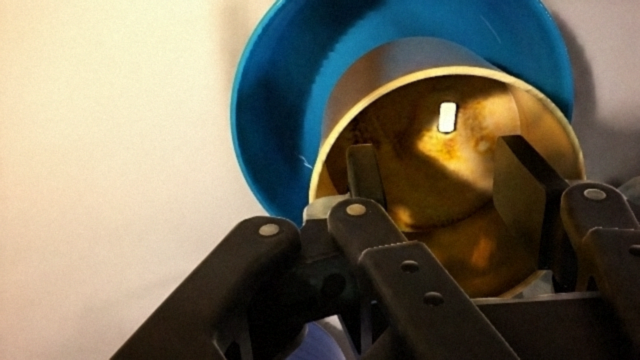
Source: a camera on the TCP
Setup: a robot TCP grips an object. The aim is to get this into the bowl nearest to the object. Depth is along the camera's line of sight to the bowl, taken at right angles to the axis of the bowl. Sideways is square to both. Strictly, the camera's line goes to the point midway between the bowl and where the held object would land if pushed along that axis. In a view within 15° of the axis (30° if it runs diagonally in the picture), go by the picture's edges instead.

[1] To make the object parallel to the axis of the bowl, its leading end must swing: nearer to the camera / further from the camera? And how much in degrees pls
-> 2° nearer
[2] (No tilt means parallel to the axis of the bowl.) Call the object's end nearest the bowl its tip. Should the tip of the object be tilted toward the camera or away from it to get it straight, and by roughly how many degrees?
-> Toward the camera, 2°
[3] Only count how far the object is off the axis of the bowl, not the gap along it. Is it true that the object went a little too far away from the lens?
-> Yes
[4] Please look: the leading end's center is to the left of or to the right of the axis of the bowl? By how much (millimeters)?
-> 3.8 mm right
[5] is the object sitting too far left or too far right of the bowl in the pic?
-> too far right
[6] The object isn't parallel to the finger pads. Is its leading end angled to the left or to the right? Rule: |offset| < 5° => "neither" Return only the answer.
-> neither
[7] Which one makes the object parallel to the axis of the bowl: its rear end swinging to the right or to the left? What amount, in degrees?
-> 1° left
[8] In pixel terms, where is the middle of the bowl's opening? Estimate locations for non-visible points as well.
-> (400, 125)
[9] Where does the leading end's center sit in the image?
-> (414, 132)
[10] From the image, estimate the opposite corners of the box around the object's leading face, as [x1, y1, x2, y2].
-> [321, 36, 508, 216]
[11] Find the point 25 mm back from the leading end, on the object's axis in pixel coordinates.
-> (426, 160)
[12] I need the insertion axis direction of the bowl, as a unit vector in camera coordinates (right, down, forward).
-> [0.00, -0.45, 0.90]
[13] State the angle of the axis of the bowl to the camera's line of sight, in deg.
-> 23
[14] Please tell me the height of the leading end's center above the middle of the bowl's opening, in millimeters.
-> 2.1
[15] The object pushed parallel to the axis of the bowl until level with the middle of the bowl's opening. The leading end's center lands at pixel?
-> (414, 130)
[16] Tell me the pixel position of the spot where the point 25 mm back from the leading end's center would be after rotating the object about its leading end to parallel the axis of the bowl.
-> (426, 162)
